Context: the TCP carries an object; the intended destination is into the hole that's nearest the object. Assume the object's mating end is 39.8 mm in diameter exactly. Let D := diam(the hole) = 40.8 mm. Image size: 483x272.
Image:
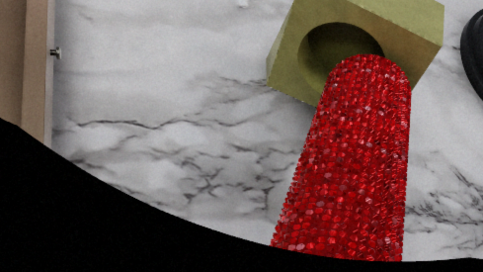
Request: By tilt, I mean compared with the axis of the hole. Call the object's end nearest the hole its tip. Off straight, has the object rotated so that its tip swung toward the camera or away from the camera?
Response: Away from the camera
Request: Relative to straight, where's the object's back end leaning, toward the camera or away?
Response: It's leaning toward the camera.
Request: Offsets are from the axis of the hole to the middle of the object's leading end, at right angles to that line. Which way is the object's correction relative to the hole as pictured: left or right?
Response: Left
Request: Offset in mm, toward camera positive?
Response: -7 mm
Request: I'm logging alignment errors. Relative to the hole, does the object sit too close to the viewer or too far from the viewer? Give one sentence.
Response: It sits too far from the viewer.
